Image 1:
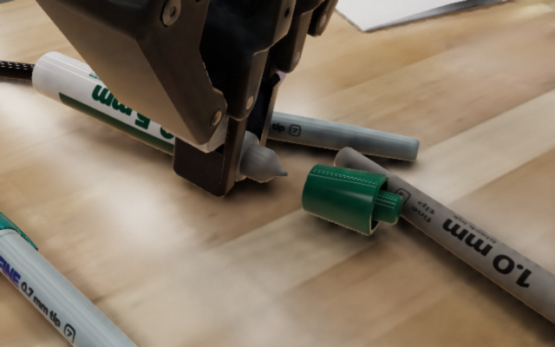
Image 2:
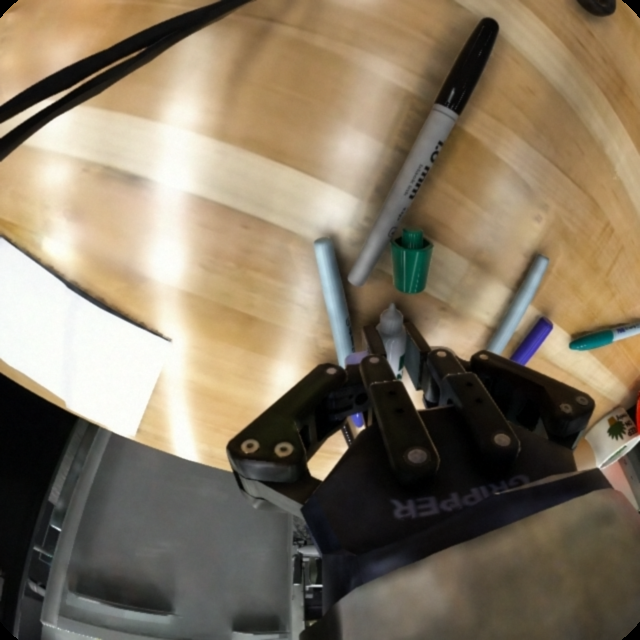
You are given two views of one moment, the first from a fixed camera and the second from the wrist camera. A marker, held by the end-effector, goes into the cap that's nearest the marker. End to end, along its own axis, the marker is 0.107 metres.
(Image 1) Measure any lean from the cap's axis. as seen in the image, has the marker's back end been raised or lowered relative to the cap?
it's been raised.

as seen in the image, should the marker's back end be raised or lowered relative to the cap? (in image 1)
it should be lowered.

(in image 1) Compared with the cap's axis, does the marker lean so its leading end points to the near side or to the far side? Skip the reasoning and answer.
Far side

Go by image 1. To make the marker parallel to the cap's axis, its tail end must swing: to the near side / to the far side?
Far side

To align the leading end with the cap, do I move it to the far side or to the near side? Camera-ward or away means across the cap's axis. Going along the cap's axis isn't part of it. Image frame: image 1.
Near side

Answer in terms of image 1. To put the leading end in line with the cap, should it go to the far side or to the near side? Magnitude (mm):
8 mm to the near side

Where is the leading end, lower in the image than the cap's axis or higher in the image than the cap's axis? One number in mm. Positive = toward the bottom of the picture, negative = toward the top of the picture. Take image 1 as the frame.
-2
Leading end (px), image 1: [287, 174]
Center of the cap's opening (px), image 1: [311, 187]
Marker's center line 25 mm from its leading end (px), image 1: [225, 147]
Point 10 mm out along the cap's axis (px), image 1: [283, 179]
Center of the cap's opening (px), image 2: [409, 285]
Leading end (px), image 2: [392, 302]
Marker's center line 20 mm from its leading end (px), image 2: [390, 336]
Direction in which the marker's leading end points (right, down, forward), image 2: [-0.05, -0.87, -0.49]
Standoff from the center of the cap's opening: 12 mm
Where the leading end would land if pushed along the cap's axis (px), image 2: [393, 282]
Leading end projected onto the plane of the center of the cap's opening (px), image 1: [320, 184]
